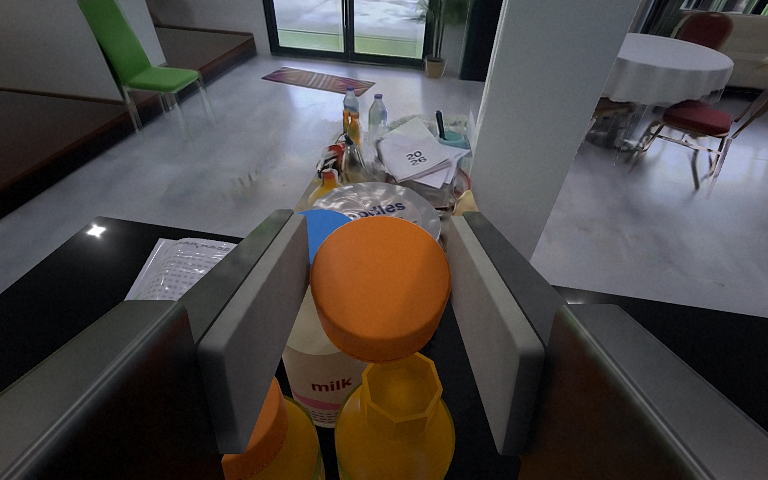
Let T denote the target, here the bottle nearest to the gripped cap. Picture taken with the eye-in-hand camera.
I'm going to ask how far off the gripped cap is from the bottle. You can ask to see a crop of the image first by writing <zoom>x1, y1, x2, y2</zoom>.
<zoom>230, 190, 510, 470</zoom>
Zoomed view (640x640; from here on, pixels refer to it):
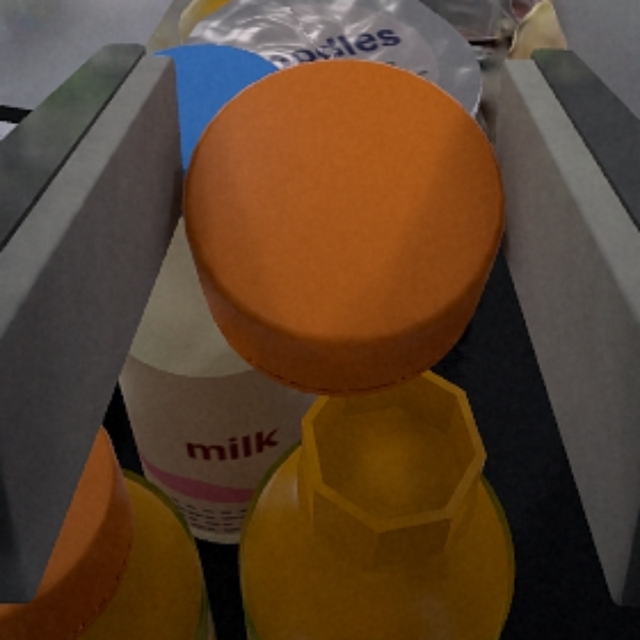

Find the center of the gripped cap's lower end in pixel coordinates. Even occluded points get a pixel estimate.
[342, 254]

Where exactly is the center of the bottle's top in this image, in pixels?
[392, 437]

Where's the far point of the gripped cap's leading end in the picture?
[357, 135]

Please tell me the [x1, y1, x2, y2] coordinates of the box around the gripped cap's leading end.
[202, 135, 481, 398]

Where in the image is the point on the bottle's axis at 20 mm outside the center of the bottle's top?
[403, 361]

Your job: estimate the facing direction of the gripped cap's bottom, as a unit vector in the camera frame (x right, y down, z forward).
[-0.03, 0.53, 0.84]

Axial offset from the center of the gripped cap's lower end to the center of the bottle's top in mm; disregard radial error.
39.0 mm

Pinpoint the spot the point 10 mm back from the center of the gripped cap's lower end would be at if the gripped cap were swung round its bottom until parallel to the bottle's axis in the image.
[345, 196]

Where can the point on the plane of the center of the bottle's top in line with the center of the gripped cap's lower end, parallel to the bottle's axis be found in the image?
[334, 423]

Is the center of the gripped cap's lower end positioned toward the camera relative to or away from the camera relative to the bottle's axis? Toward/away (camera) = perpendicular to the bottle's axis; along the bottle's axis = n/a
Away

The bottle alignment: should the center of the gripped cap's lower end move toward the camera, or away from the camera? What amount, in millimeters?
1.1 mm toward

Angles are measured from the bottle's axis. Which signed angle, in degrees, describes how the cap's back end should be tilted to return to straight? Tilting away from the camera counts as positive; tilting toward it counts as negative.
+16°

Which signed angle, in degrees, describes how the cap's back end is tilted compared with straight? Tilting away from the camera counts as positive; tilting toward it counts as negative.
-16°

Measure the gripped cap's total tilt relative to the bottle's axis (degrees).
16
